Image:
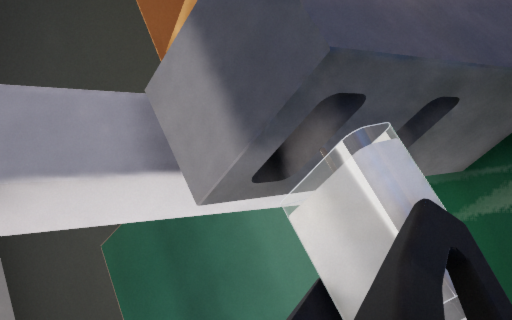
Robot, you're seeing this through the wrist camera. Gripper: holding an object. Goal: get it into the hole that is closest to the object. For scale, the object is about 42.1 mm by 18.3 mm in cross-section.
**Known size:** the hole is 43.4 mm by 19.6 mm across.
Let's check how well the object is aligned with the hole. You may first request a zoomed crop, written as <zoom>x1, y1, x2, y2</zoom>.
<zoom>210, 10, 460, 260</zoom>
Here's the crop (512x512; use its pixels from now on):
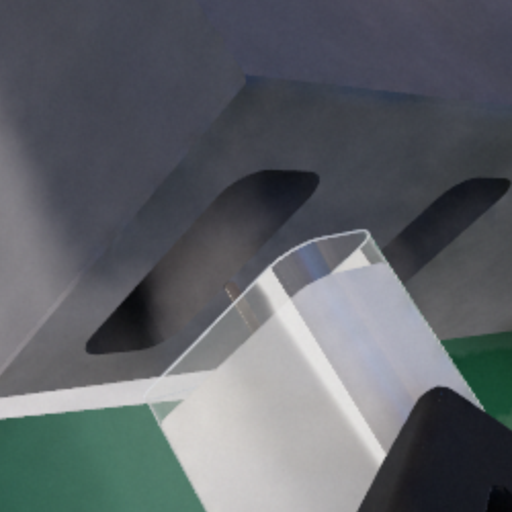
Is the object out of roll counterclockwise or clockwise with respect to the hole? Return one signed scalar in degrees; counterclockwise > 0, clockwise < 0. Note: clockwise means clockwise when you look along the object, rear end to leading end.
7
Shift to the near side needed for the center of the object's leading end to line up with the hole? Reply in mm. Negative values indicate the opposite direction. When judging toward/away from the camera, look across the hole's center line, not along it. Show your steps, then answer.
Leading end at [228, 283], hole at [198, 268]
Gap along the axis ≈ 5.0 mm
Pushed straight in, it lands at [212, 256]
Its miss has a component of 3.4 px to the near side
Scale that way ≈ 2.76 px/mm
Offset = 3.4 / 2.76 = 1.2 mm
=> -1.2
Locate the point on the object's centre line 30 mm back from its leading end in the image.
[337, 467]
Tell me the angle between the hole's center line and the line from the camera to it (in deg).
67 degrees
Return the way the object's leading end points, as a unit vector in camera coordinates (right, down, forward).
[-0.45, -0.83, 0.34]
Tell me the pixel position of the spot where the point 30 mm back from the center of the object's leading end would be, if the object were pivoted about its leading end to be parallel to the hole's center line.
[335, 465]
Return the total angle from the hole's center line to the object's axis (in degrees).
4 degrees
